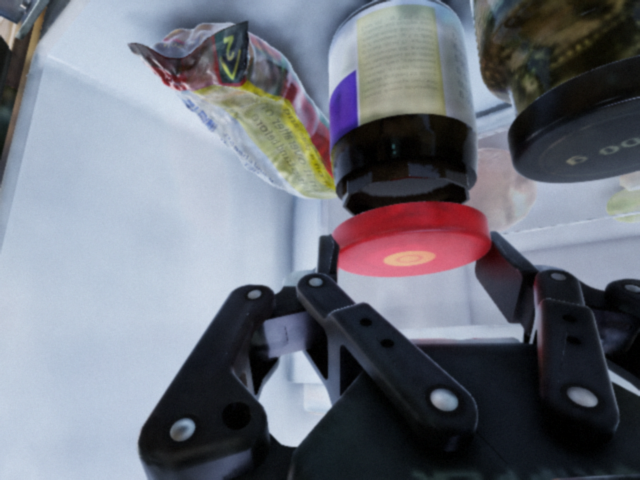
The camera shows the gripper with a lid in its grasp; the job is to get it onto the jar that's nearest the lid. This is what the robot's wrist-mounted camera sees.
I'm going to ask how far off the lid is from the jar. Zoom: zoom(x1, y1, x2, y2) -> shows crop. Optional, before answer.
zoom(290, 90, 530, 330)
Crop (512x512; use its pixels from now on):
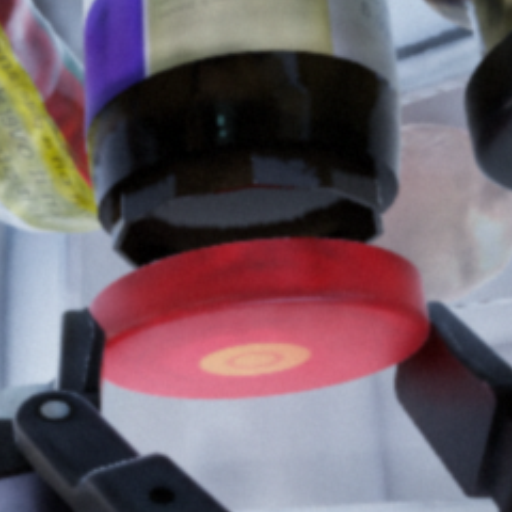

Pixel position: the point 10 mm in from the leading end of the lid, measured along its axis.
[253, 355]

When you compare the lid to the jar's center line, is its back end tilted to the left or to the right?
right

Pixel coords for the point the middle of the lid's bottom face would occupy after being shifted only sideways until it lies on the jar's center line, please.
[250, 321]

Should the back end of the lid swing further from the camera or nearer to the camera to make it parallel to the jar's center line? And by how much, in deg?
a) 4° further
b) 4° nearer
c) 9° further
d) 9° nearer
a

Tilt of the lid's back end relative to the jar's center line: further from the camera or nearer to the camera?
nearer

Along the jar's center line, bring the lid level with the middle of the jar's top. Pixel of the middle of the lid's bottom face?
[242, 222]

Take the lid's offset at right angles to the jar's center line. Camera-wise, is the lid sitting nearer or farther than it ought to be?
nearer

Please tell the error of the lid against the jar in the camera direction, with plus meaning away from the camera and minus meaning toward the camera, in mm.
-11 mm

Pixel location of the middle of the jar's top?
[244, 241]

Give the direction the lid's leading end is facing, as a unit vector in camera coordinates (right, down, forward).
[-0.03, -0.94, 0.34]

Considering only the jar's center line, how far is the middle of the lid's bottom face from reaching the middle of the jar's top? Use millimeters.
18 mm

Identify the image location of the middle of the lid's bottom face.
[248, 307]
